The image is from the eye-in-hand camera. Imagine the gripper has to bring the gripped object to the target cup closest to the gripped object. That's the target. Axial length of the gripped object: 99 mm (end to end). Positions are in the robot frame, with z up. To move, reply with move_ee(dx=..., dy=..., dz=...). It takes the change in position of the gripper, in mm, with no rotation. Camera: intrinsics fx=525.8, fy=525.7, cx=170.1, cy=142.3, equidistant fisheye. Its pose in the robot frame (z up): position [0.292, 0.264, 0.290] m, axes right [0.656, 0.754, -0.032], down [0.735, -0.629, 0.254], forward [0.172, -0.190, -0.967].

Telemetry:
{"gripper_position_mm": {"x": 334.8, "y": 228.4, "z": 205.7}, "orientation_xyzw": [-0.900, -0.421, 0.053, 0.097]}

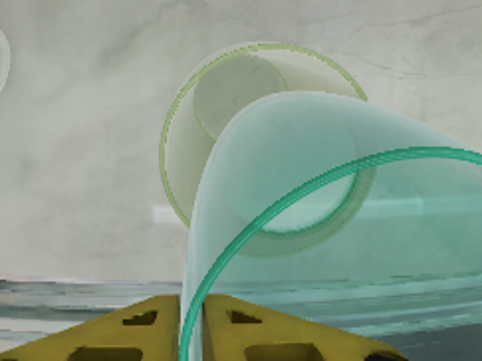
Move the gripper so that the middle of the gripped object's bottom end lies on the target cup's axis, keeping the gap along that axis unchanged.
move_ee(dx=-4.2, dy=-2.5, dz=0.0)
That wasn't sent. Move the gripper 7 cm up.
move_ee(dx=0.0, dy=0.0, dz=70.0)
